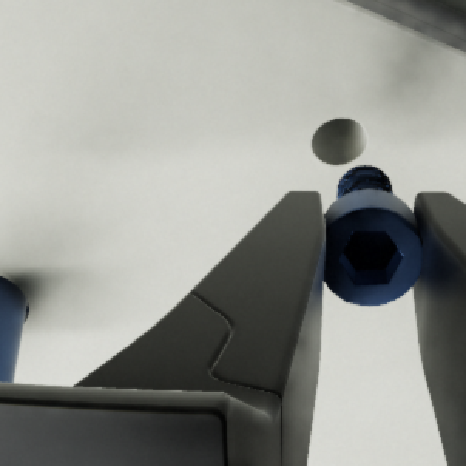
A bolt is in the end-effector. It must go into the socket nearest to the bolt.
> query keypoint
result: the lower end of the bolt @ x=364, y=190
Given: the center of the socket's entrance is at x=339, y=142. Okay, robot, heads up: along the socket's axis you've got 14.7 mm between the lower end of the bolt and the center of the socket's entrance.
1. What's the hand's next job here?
Tilt the bolt's tail end 3.1 degrees right and 22.3 degrees away from the camera, pivoting on its leading end. Shift the bolt 1.8 mm left and 0.8 mm away from the camera. Then slide it straight in.
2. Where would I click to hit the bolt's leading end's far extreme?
x=370, y=216
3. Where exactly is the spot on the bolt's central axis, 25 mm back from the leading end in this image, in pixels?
x=369, y=249
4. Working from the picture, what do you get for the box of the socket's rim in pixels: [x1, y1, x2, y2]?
[312, 118, 366, 164]
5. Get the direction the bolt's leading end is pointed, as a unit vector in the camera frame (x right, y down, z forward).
[0.07, -0.22, 0.97]
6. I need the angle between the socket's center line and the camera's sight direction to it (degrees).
35.3 degrees
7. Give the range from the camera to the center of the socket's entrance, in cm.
14.3 cm
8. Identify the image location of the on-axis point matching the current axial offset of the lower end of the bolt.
x=354, y=197
